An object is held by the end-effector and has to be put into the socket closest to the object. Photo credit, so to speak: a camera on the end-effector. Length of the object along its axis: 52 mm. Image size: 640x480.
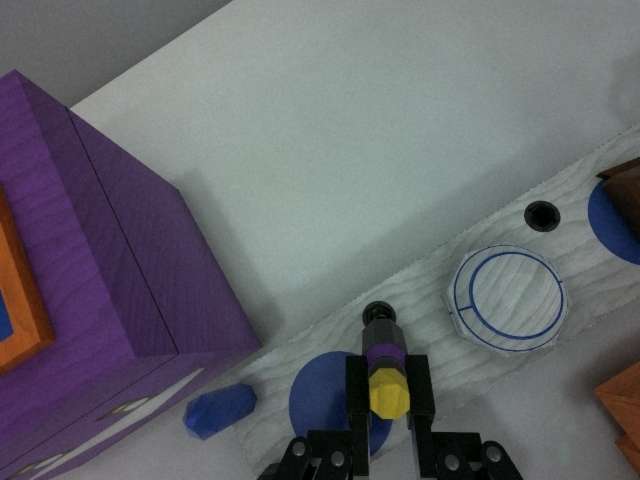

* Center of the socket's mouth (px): [379, 317]
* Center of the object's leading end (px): [380, 322]
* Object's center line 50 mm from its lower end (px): [389, 398]
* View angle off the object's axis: 23°
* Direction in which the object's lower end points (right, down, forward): [0.12, -0.18, 0.98]
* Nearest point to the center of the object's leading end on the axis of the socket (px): [379, 316]
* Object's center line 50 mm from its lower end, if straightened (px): [381, 314]
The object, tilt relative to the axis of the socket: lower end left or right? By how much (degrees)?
Left, 1°
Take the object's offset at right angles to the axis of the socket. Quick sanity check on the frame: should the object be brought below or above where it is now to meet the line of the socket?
Above
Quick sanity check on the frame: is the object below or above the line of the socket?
Below
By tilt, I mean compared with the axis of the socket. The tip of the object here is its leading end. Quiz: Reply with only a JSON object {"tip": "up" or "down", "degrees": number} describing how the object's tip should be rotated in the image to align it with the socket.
{"tip": "down", "degrees": 25}
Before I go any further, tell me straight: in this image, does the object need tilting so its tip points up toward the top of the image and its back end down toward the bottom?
No
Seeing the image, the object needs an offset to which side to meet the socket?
The left
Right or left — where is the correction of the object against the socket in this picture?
Left
